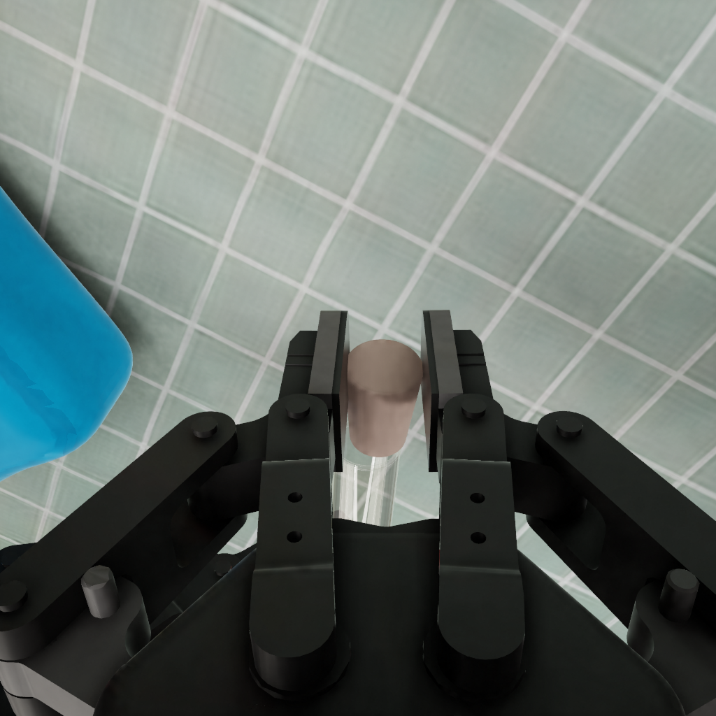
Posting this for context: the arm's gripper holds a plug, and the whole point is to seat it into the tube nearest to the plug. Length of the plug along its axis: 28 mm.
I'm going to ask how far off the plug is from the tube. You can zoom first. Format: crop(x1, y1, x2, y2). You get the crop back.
crop(280, 310, 470, 500)
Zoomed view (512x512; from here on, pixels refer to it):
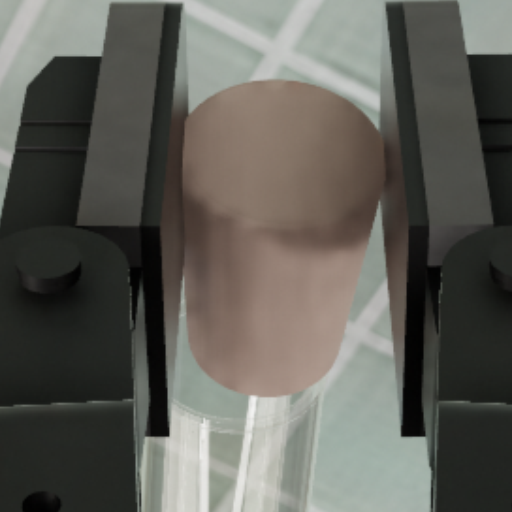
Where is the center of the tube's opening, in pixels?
(233, 356)
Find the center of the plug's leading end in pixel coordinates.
(263, 339)
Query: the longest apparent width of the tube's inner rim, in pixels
166
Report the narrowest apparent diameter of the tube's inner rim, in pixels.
117
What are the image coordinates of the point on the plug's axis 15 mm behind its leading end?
(273, 240)
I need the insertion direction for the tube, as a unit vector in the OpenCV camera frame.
[-0.05, 0.78, 0.63]
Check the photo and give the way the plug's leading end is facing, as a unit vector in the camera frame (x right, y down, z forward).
[-0.04, 0.70, 0.71]
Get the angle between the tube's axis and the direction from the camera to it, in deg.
45.3
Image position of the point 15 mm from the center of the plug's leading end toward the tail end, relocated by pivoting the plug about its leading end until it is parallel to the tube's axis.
(274, 228)
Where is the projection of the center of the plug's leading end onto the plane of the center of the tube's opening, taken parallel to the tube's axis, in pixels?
(262, 356)
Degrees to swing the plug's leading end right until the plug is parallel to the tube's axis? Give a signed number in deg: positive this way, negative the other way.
-0.1
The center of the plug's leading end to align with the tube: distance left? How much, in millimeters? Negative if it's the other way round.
+3
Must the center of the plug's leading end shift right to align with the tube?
No
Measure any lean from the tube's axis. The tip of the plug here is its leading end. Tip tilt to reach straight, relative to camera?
6.6° toward the camera.
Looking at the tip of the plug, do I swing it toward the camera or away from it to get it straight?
Toward
